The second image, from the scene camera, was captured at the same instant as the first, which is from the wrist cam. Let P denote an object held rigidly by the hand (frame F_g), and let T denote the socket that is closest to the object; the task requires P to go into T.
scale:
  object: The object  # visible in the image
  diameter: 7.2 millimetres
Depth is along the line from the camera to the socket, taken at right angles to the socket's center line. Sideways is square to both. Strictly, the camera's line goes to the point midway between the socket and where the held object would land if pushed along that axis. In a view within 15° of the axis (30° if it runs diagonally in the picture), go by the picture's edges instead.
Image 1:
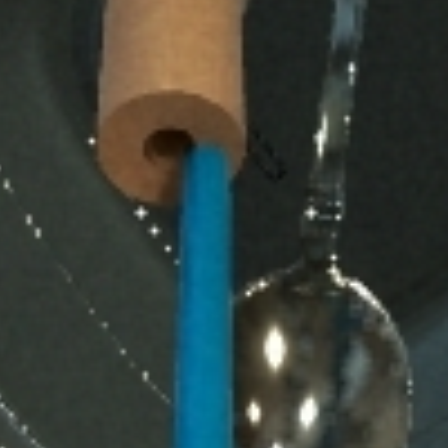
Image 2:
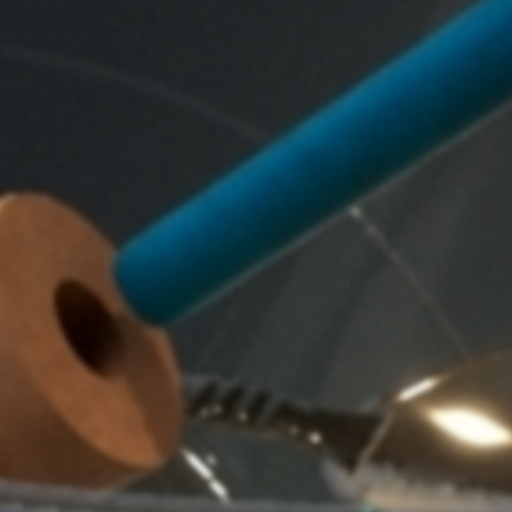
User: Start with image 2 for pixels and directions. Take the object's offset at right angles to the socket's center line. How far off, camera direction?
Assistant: 5.7 mm too far from the camera.

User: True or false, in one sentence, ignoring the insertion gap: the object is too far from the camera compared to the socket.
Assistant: True, it is too far from the camera.

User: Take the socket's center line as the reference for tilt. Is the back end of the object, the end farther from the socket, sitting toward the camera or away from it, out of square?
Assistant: Toward the camera

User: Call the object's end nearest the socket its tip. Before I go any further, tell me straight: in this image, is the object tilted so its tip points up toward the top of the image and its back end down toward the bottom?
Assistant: No

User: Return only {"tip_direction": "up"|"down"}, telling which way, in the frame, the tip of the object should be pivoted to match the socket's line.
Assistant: {"tip_direction": "up"}

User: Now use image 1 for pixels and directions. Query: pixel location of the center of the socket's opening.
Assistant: (170, 149)

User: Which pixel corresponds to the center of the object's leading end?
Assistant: (206, 161)

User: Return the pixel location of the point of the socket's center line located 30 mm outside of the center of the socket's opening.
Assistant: (168, 281)

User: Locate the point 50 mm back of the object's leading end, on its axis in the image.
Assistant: (203, 381)

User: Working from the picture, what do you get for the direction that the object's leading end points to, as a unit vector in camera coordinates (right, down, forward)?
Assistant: [0.04, -0.57, 0.82]

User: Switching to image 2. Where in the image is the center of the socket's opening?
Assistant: (90, 329)

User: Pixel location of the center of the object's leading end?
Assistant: (137, 293)

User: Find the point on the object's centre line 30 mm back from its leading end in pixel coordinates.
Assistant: (439, 92)

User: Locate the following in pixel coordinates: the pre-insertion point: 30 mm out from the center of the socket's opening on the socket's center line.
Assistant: (413, 148)

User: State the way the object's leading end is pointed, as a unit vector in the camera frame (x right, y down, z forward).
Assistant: [-0.79, 0.41, 0.46]

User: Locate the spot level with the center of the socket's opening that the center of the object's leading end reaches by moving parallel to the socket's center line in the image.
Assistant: (115, 306)

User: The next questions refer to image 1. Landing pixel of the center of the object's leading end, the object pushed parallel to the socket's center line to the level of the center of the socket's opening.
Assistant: (206, 152)

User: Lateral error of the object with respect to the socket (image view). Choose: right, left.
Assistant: Right

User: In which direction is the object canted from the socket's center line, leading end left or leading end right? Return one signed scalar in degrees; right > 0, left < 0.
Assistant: +1
